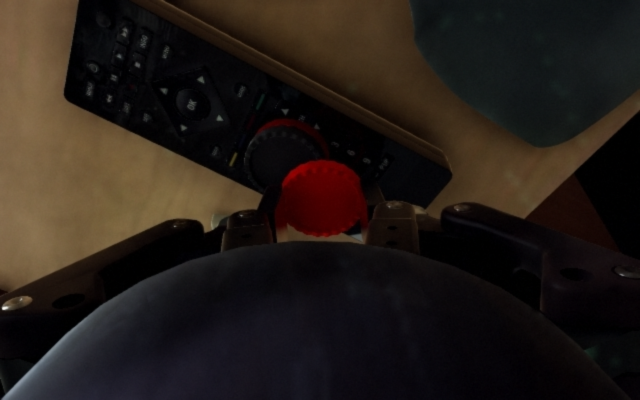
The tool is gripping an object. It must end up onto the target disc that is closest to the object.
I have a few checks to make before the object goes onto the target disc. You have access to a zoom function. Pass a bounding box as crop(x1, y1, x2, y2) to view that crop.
crop(160, 90, 430, 360)
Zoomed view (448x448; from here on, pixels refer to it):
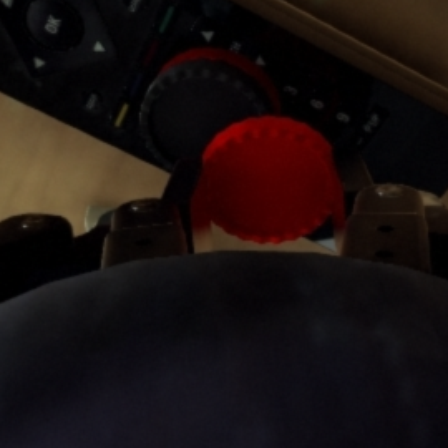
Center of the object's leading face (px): (268, 174)
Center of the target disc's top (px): (205, 130)
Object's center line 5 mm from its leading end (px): (269, 186)
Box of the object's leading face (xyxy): [199, 114, 338, 227]
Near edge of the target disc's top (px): (219, 72)
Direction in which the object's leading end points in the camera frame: [-0.02, -0.59, 0.81]
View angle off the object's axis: 35.8°
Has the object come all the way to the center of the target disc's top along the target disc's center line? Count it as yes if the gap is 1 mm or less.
No
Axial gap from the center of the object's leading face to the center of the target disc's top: 8 mm
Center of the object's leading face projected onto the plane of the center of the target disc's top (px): (272, 155)
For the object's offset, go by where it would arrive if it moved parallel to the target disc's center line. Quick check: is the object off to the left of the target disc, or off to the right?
It's off to the right.
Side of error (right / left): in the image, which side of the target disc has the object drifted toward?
Right
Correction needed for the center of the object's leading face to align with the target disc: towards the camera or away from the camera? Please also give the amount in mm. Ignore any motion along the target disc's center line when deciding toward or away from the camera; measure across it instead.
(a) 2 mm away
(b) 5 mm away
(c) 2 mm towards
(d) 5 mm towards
c
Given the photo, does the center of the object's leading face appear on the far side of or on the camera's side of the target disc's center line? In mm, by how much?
Far side, 2 mm
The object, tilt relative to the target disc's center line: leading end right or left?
Left
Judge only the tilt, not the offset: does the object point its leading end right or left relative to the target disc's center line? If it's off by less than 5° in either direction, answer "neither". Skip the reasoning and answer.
Left
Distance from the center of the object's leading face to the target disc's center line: 17 mm
